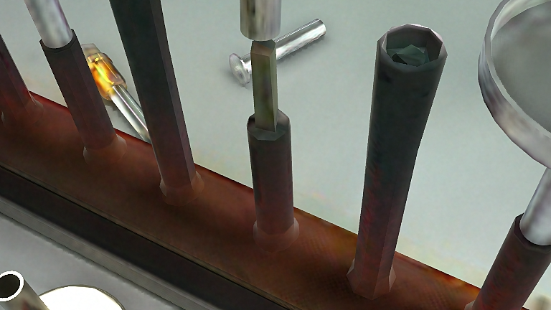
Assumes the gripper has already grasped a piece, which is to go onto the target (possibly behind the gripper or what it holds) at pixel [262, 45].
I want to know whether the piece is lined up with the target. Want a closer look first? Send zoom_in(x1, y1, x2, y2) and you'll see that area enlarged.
zoom_in(200, 0, 300, 100)
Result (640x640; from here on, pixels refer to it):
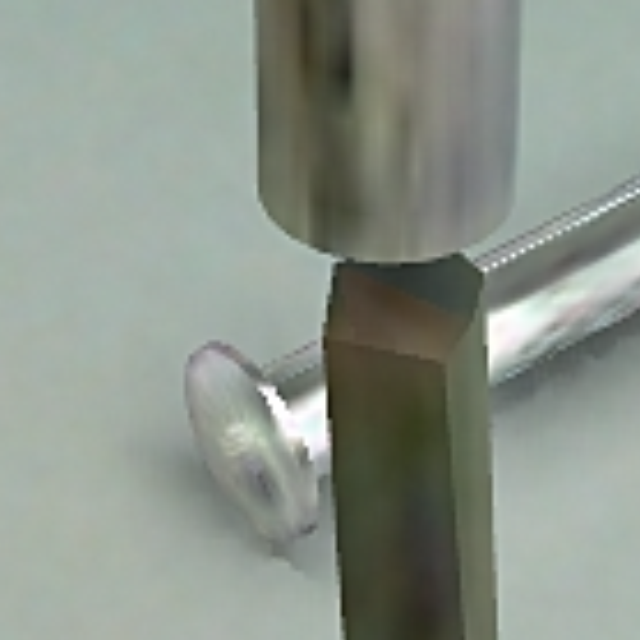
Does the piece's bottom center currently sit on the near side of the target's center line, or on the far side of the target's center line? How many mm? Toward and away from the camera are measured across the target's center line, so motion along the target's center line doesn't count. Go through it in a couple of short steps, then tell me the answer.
Bottom at (387,186), target at (401,292)
Gap along the axis ≈ 7.4 mm
Pushed straight on, it lands at (398,300)
Its miss has a component of 7.5 px to the near side
Scale that way ≈ 14.28 px/mm
Offset = 7.5 / 14.28 = 0.5 mm
=> near side, 0.5 mm
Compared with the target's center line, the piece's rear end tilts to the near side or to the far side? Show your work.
If it were straight, the piece would be seen about 48° from end-on
It's seen about 55° from end-on
Its rear end leans 55 - 48 = 7° to the far side, so its bottom points to the near side
=> far side
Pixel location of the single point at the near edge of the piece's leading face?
(396,263)
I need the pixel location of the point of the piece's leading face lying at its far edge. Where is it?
(379,112)
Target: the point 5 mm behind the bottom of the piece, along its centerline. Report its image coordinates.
(388,96)
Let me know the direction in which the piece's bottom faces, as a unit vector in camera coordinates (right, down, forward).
[-0.03, 0.70, 0.72]
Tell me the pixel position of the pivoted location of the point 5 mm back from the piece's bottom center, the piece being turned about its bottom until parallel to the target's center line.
(379,105)
